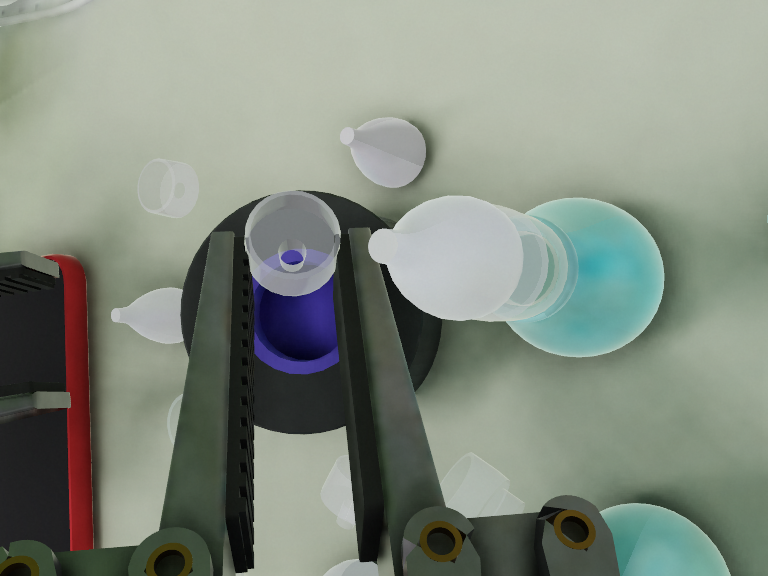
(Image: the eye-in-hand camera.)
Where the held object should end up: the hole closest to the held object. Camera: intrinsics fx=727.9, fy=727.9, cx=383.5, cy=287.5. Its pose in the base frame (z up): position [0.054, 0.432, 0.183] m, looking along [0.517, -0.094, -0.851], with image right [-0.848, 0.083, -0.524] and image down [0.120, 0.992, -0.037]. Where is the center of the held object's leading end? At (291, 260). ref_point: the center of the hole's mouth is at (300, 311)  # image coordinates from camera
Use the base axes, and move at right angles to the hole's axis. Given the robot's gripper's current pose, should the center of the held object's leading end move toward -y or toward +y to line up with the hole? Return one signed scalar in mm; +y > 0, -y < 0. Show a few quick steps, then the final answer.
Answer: Move to the right ≈ -0.1 mm, along [-0.86, 0.08, -0.50]
Move toward the bottom of the picture ≈ 10.8 mm, along [0.09, 1.00, 0.01]
y: -0.1 × 0.08 + 10.8 × 1.0 = 10.8 mm
So: 10.8
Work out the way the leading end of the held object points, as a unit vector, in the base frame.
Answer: [0.64, 0.19, -0.75]
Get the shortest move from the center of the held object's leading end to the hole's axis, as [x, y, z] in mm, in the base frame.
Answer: [1.1, 10.7, 0.2]
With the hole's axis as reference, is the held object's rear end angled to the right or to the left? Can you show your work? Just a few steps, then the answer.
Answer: Leading end at (291, 260)
10 mm back along its center line: (292, 245)
If it were straight, that would be at (284, 256)
The difference has a component of 7.8 px to the right
At about 4.75 px/mm, that's 7.8 / 4.75 = 1.6 mm
Its rear end leans asin(1.6 / 10) = 9° that way, so its leading end points to the left
So: right
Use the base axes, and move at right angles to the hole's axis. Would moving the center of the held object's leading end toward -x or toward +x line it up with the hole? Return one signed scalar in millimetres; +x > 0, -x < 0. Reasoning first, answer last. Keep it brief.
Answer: Move to the right ≈ -0.1 mm, along [-0.86, 0.08, -0.50]
Move toward the bottom of the picture ≈ 10.8 mm, along [0.09, 1.00, 0.01]
x: -0.1 × -0.86 + 10.8 × 0.09 = 1.1 mm
So: 1.1
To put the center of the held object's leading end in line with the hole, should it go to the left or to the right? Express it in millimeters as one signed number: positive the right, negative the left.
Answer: -0.1
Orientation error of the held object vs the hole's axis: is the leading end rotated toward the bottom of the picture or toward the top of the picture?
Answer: down
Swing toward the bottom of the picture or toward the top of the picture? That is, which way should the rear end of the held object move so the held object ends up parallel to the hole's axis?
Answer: down
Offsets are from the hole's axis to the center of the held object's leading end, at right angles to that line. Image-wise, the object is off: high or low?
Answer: High
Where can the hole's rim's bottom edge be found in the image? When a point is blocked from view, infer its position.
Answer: (300, 362)
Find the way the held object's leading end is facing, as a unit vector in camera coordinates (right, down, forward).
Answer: [-0.13, 0.29, 0.95]
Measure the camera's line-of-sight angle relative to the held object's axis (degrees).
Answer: 19 degrees
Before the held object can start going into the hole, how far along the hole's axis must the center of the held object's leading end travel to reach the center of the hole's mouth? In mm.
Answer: Unclear when looking along the axis: roughly 4 to 23 mm. A side view would settle it.
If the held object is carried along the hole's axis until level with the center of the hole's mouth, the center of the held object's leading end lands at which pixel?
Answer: (301, 266)
